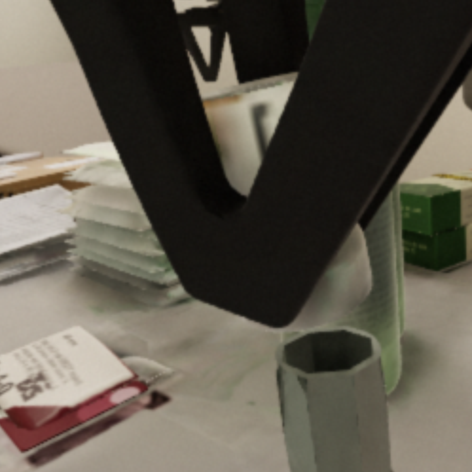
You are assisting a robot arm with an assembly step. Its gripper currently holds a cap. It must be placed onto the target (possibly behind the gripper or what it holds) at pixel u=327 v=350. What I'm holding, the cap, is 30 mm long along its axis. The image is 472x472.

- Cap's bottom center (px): x=303, y=293
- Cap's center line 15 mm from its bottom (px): x=278, y=192
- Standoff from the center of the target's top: 10.0 mm
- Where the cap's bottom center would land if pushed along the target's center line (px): x=310, y=355
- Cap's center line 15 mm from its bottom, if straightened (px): x=292, y=188

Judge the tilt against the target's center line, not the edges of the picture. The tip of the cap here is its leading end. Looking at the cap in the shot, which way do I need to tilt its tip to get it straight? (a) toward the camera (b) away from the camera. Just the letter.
a

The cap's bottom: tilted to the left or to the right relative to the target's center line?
Right

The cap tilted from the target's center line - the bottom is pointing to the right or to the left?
Right
